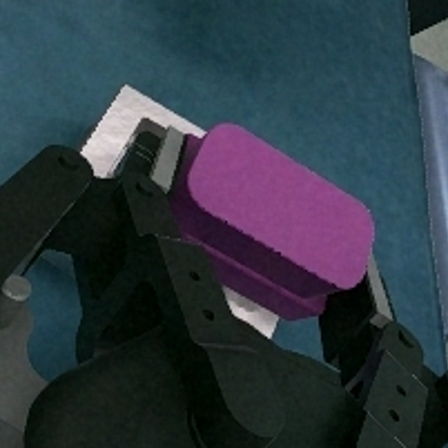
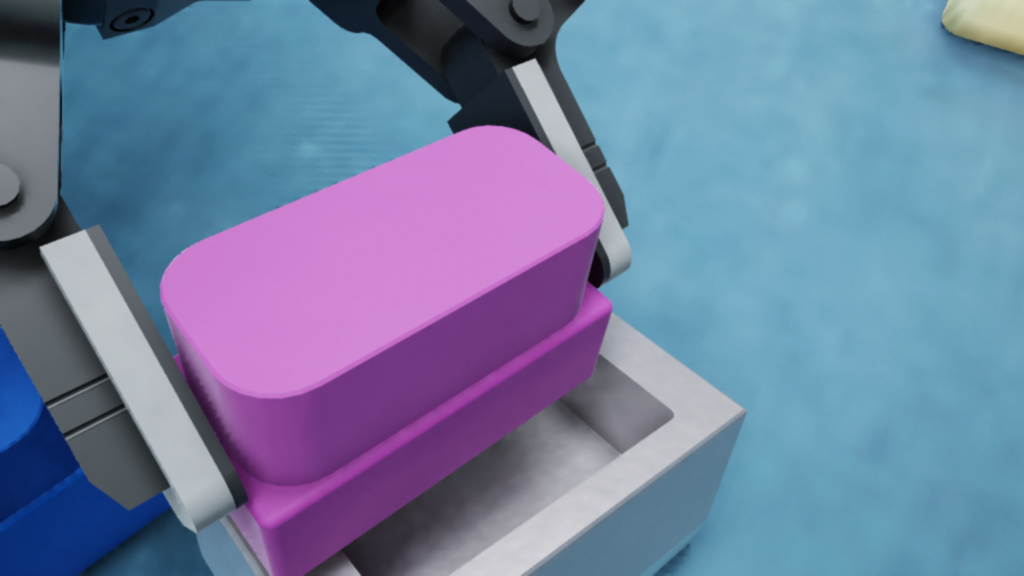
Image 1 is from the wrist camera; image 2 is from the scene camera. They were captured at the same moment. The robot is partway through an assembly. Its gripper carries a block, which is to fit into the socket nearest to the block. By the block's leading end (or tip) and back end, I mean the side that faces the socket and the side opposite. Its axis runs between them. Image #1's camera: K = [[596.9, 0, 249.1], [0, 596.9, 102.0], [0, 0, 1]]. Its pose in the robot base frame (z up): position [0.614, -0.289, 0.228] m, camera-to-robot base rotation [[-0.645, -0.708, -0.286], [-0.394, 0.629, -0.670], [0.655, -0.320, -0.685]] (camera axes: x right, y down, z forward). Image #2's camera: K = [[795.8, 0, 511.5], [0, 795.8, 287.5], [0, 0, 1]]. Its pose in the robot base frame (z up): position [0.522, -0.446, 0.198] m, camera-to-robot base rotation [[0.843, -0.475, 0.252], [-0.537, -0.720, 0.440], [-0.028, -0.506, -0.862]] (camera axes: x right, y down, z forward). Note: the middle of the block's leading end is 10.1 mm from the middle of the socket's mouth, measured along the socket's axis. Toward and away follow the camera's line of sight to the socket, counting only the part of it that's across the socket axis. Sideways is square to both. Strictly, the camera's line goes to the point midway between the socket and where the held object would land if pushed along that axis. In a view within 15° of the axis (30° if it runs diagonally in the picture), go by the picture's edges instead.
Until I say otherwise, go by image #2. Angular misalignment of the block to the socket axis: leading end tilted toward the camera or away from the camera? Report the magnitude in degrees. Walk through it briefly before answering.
Leading end at (400,403)
30 mm back along its center line: (401,281)
If it were straight, that would be at (397,259)
The difference has a component of 20.3 px toward the camera
At about 4.33 px/mm, that's 20.3 / 4.33 = 4.7 mm
Its back end leans asin(4.7 / 30) = 9° that way, so its leading end points away from the camera
Final answer: Away, 9°
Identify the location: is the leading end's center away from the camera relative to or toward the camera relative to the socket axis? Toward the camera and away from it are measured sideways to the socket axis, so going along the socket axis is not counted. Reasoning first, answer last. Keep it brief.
Image #2: leading end at (400,403), socket at (491,441)
Image #1: leading end at (229,236), socket at (200,199)
Let g be the gap along the axis, d the offset away from image #2's camera, and s the offset to the right in image #2
s ≈ -15.8 mm
In image #2 it looks 5.0 mm out along the axis: 0.65 g + 0.76 d + 0.06 s = 5.0
In image #1 it looks 0.5 mm out along the axis: 0.32 g - 0.92 d + 0.22 s = 0.5
Solving: g = 10.1 mm, d = -0.8 mm
Final answer: Toward
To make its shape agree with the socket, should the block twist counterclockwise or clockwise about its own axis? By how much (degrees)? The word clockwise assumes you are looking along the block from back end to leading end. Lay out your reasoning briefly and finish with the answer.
Across its leading end, its midline runs from (225,509) to (538,319)
Matched to the socket, that would run from (223,506) to (540,321)
So it's rolled about 1° counterclockwise
Final answer: Clockwise, 1°
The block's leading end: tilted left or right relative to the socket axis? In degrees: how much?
Left, 2°
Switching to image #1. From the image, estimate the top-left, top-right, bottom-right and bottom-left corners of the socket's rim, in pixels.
(143,115), (294,203), (258,285), (95,193)
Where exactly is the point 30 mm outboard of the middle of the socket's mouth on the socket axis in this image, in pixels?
(225,180)
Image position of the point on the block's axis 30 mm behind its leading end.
(272,212)
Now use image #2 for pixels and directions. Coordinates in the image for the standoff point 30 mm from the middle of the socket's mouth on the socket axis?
(502,312)
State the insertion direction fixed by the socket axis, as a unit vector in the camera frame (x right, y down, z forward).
[-0.07, 0.78, 0.62]
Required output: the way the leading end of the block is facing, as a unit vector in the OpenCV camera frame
[-0.11, 0.67, 0.73]
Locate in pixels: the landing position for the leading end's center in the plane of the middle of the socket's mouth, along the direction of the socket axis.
(401,443)
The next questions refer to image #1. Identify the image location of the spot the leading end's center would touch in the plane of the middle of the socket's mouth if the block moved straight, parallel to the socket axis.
(220,240)
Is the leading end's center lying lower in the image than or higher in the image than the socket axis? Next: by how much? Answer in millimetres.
Lower, 15.7 mm
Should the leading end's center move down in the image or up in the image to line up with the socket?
Up
